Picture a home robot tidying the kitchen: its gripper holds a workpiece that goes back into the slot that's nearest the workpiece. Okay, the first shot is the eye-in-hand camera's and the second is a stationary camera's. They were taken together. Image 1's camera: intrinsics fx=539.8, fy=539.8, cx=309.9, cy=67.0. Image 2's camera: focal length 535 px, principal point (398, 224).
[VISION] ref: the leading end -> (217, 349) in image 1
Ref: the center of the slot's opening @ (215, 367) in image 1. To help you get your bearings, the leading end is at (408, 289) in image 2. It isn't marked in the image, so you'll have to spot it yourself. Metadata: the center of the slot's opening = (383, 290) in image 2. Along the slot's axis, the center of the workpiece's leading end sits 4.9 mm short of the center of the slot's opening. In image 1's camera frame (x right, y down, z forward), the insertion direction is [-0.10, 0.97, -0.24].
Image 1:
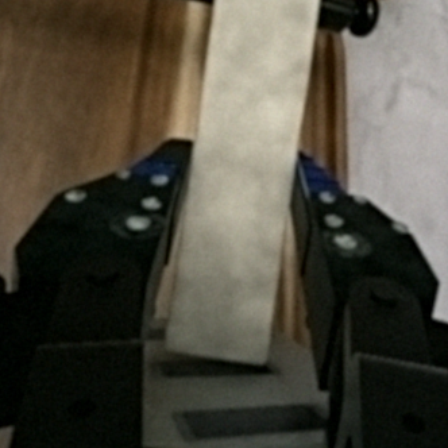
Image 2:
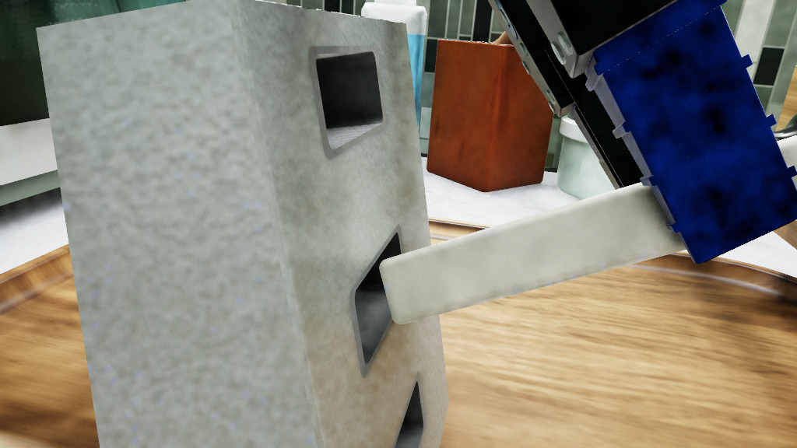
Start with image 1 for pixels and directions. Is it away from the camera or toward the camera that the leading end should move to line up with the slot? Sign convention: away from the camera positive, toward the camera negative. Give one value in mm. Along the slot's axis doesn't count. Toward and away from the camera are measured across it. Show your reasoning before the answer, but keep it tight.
Image 1: leading end at (217, 349), slot at (215, 367)
Image 2: leading end at (408, 289), slot at (383, 290)
Let g be the gap along the axis, d the offset away from image 1's camera, and s the offset to the right in image 1
s ≈ -0.3 mm
In image 1 it looks 4.7 mm out along the axis: 0.96 g + 0.27 d = 4.7
In image 2 it looks -0.1 mm across the axis (down is positive): 0.99 d + 0.14 s = -0.1
Solving: g = 4.9 mm, d = -0.1 mm
Answer: 0.1

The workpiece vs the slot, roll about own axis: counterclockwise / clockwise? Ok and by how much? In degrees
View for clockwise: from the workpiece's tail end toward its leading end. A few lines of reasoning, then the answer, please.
Across its leading end, its midline runs from (167, 342) to (266, 357)
Matched to the slot, that would run from (166, 353) to (264, 346)
So it's rolled about 22° clockwise
Answer: clockwise, 22°

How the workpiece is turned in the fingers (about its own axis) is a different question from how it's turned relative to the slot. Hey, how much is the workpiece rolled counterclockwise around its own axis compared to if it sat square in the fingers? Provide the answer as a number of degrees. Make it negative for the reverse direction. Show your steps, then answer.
Across its leading end, its midline runs from (167, 342) to (266, 357)
Square in the fingers, that would run from (165, 346) to (266, 353)
So it's rolled about 8° clockwise
Answer: -8

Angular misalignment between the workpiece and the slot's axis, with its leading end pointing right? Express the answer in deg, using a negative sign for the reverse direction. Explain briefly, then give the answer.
Leading end at (217, 349)
50 mm back along its center line: (241, 184)
If it were straight, that would be at (238, 179)
The difference has a component of 3.4 px right
At about 3.26 px/mm, that's 3.4 / 3.26 = 1.0 mm
Its tail end leans asin(1.0 / 50) = 1° that way, so its leading end points left
Answer: -1

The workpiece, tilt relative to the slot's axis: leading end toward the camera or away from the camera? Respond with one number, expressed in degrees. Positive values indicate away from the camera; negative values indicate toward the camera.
14

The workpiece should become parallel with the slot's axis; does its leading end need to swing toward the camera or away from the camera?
toward
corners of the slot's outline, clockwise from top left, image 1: (155, 361), (260, 359), (276, 374), (164, 377)
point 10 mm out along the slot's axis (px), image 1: (220, 331)
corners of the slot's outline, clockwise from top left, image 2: (397, 229), (405, 288), (365, 368), (353, 293)
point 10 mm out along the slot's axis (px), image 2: (433, 289)
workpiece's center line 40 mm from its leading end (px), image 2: (617, 230)
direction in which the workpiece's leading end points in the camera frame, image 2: [-0.92, 0.29, 0.27]
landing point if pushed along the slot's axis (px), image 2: (384, 290)
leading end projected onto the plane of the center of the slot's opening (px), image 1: (214, 367)

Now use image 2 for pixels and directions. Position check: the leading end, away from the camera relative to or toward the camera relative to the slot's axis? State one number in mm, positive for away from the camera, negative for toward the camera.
0.3

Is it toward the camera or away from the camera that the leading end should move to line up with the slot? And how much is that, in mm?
toward, 0.3 mm
